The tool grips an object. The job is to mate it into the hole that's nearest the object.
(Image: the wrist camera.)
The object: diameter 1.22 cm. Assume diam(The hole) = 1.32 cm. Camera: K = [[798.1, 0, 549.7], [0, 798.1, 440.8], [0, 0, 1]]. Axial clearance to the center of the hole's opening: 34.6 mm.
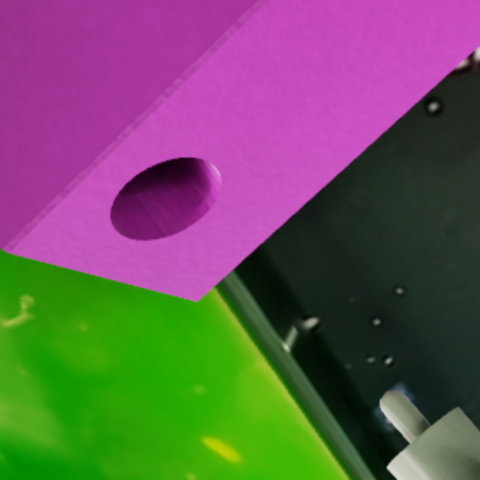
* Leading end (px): [384, 393]
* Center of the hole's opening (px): [168, 200]
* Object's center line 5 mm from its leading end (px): [416, 429]
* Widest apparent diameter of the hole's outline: 119 px
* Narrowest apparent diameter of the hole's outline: 71 px
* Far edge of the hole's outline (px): [189, 226]
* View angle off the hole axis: 56 deg
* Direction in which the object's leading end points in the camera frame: [-0.65, -0.76, -0.04]
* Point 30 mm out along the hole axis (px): [318, 406]
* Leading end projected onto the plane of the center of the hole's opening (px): [200, 145]

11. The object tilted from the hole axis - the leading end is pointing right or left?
Left

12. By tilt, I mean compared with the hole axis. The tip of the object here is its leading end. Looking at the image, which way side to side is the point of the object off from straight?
Left

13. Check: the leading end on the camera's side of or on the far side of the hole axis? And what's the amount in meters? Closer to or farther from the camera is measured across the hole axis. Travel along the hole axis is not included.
0.0054 m to the camera's side

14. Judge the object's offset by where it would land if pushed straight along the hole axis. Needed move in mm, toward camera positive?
-5.4 mm

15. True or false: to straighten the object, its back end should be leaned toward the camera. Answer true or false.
true

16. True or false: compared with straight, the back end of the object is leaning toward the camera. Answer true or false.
false
